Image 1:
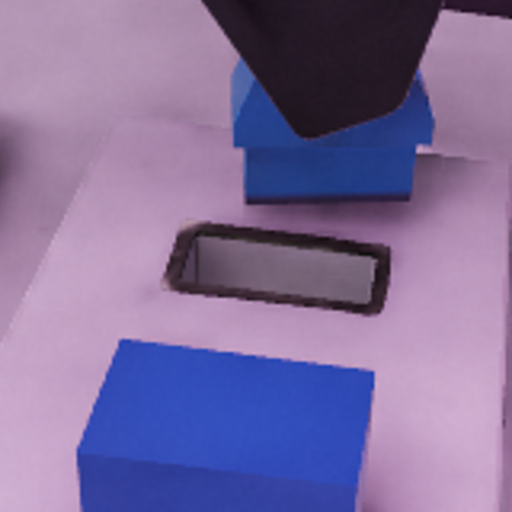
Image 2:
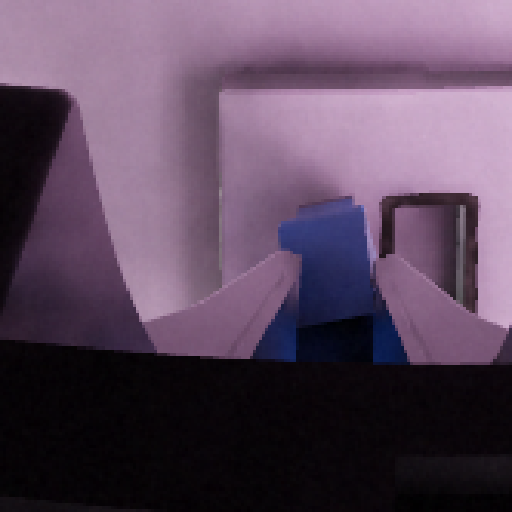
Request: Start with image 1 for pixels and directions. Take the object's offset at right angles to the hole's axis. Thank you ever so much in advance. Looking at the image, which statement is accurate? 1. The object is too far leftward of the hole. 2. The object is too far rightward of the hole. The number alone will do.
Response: 2
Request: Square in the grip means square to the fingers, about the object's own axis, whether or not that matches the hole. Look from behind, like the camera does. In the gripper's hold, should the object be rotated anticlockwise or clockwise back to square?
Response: It should be rotated clockwise by 15 degrees.
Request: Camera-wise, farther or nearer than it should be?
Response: Farther
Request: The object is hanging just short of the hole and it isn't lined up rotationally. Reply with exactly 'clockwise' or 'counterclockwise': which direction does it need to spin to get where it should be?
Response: clockwise
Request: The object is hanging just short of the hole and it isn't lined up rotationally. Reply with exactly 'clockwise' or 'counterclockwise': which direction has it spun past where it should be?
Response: counterclockwise
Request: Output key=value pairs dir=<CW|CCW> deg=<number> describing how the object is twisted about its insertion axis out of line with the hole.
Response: dir=CCW deg=14
